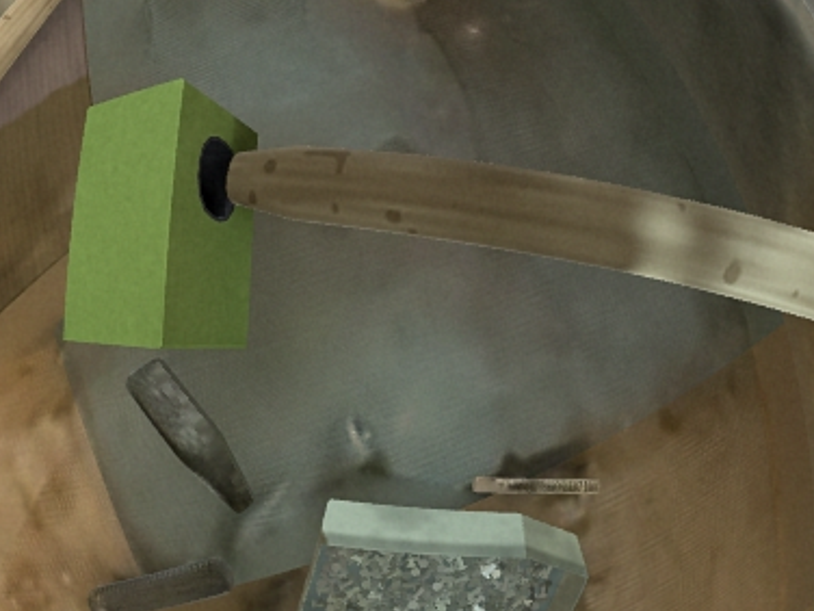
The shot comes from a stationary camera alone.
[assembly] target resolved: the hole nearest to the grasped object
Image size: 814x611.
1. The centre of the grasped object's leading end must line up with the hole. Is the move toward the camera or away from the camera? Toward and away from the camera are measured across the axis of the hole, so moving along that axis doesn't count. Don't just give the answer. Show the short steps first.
Leading end at [239, 178], hole at [218, 178]
Gap along the axis ≈ 3.7 mm
Pushed straight in, it lands at [228, 179]
Its miss has a component of 9.2 px away from the camera
Scale that way ≈ 1.77 px/mm
Offset = 9.2 / 1.77 = 5.2 mm
Final answer: Toward

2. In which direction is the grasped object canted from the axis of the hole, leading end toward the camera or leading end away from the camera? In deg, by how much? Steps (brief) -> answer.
If it were straight, the grasped object would be seen about 60° from end-on
It's seen about 58° from end-on
Its rear end leans 60 - 58 = 2° toward the camera, so its leading end points away from the camera
Final answer: Away, 2°

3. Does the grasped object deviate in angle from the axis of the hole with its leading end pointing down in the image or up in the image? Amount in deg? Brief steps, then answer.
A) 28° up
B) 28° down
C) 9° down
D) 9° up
Leading end at [239, 178]
50 mm back along its center line: [405, 192]
If it were straight, that would be at [407, 162]
The difference has a component of 29.1 px down in the image
At about 3.87 px/mm, that's 29.1 / 3.87 = 7.5 mm
Its rear end leans asin(7.5 / 50) = 9° that way, so its leading end points up in the image
Final answer: D

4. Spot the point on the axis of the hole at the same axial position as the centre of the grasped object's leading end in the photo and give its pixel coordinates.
[229, 177]

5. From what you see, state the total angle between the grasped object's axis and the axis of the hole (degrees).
9°
